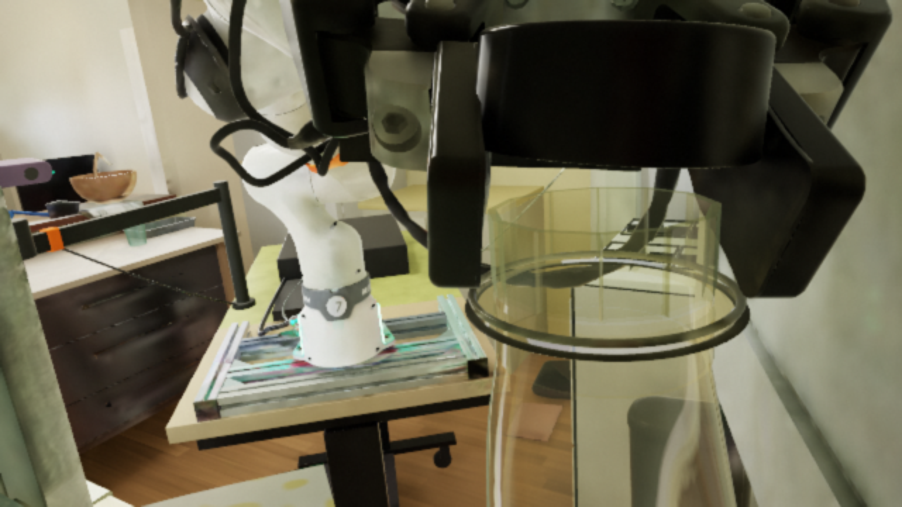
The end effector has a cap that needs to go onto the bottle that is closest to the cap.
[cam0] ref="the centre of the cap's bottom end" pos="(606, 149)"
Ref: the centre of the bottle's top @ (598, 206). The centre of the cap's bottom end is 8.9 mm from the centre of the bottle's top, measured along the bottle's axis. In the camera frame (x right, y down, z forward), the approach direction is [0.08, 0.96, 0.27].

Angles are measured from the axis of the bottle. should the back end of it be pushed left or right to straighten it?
left

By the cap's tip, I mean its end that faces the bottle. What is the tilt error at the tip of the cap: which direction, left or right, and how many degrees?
Left, 6°
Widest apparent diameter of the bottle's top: 234 px
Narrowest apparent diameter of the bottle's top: 47 px
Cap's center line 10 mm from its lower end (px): (613, 78)
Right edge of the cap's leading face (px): (756, 157)
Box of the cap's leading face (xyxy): [469, 135, 759, 170]
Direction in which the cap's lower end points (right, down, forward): [-0.02, 0.96, 0.29]
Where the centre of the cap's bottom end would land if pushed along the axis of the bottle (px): (606, 208)
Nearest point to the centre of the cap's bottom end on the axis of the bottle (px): (597, 148)
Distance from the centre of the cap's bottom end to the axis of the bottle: 1.9 mm
